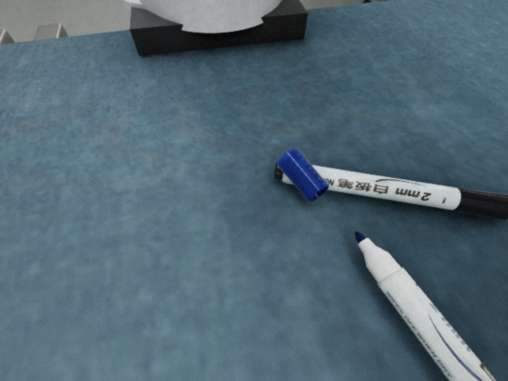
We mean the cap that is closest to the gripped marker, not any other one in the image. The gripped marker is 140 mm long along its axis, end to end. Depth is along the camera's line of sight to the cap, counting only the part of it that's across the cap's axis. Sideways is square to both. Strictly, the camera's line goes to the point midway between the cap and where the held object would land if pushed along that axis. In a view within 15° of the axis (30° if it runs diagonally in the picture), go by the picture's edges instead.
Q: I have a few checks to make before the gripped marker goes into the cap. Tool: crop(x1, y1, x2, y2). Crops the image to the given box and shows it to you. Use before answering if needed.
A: crop(290, 140, 440, 290)
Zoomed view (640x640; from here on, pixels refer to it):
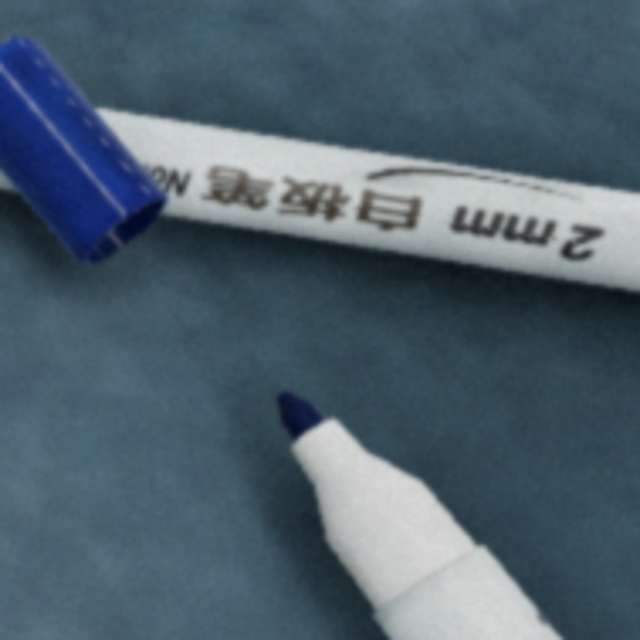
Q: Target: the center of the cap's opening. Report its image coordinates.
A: [125, 232]
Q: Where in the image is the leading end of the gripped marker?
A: [282, 394]
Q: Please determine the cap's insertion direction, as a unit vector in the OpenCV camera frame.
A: [-0.56, -0.75, 0.36]
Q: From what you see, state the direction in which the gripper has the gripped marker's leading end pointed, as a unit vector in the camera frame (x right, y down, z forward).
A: [-0.44, -0.74, 0.51]
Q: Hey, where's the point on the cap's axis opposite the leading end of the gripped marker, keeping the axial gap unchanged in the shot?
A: [271, 403]
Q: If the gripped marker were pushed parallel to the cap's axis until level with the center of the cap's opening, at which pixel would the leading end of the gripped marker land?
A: [132, 221]
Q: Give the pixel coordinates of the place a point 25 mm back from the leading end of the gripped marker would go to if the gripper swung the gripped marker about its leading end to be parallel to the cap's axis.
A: [429, 565]
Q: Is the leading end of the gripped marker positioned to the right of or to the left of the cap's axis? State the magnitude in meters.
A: right, 0.0017 m
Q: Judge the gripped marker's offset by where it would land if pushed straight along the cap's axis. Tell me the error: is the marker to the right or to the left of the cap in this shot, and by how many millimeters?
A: To the right, 1.7 millimeters
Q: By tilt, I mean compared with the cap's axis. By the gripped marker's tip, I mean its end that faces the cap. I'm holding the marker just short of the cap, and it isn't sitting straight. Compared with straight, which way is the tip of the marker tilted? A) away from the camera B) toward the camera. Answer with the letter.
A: A
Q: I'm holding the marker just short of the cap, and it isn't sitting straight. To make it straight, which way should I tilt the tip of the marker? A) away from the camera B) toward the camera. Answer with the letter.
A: B
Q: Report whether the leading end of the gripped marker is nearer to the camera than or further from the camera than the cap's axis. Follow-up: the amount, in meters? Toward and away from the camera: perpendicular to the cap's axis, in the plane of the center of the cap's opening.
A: nearer, 0.0027 m
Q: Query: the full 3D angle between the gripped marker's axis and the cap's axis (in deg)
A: 11 deg
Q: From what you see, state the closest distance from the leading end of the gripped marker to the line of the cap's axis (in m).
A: 0.0031 m
